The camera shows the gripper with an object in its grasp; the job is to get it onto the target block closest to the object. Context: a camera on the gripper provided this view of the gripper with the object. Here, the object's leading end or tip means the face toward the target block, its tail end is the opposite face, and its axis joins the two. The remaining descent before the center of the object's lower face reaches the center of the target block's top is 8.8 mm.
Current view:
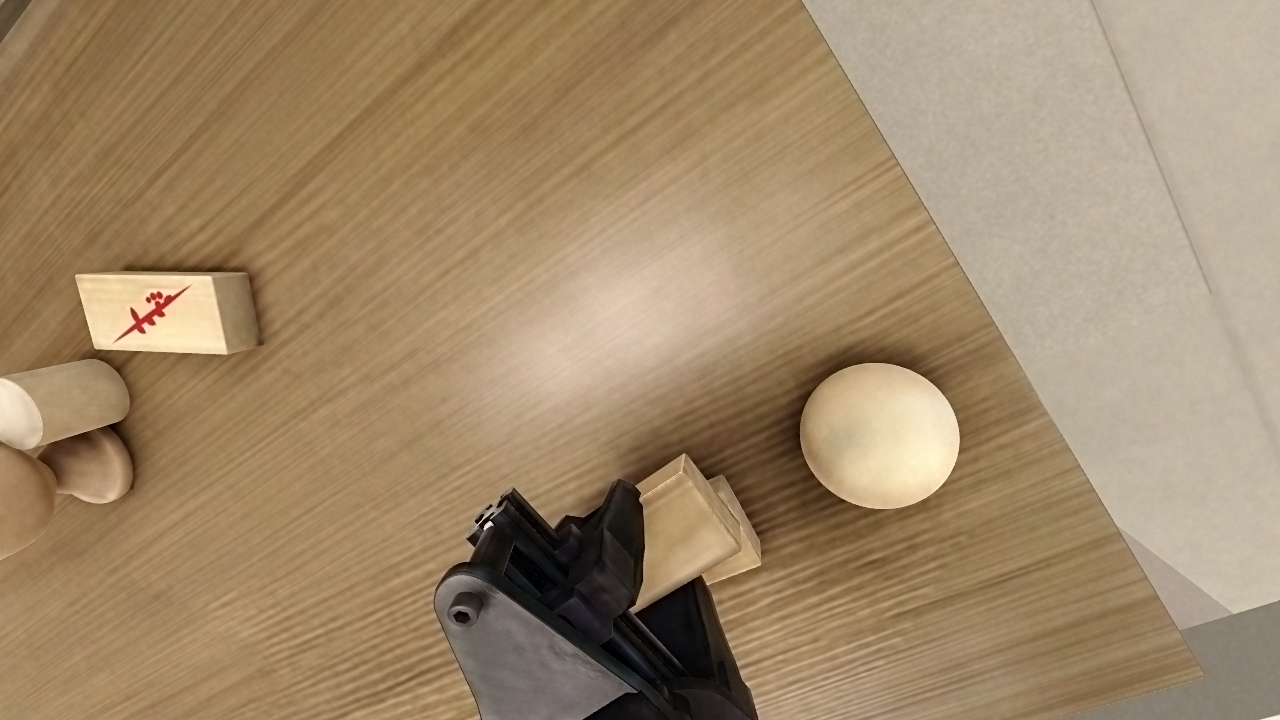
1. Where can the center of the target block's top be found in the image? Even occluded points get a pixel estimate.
x=626, y=574

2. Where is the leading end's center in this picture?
x=638, y=535

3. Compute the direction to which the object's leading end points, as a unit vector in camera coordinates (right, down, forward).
[0.15, -0.21, 0.97]

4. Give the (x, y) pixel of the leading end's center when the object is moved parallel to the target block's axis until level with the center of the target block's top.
x=643, y=521

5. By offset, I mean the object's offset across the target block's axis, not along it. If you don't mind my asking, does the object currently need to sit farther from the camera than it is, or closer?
farther

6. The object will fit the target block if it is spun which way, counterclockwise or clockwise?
clockwise

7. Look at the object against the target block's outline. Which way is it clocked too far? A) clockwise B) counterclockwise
B

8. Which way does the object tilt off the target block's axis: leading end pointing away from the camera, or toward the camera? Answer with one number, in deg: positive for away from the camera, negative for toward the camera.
2

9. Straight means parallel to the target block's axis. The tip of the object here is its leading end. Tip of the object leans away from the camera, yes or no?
Yes
